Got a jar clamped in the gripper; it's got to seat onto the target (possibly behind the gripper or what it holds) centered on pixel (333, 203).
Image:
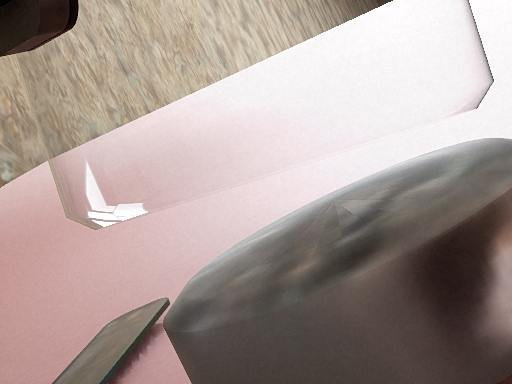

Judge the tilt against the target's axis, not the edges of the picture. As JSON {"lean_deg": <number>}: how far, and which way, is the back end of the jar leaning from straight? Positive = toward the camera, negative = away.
{"lean_deg": -6}
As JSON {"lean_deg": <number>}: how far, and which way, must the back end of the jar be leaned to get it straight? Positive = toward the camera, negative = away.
{"lean_deg": 6}
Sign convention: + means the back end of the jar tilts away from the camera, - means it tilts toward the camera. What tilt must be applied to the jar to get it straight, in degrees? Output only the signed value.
-6
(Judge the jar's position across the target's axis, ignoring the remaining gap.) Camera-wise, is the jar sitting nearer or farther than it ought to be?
farther
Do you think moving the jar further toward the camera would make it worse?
No
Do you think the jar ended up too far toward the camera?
No
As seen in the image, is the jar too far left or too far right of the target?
Too far left
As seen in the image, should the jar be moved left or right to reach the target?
Right
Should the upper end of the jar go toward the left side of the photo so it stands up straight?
Yes
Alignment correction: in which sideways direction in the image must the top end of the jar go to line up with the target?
Left
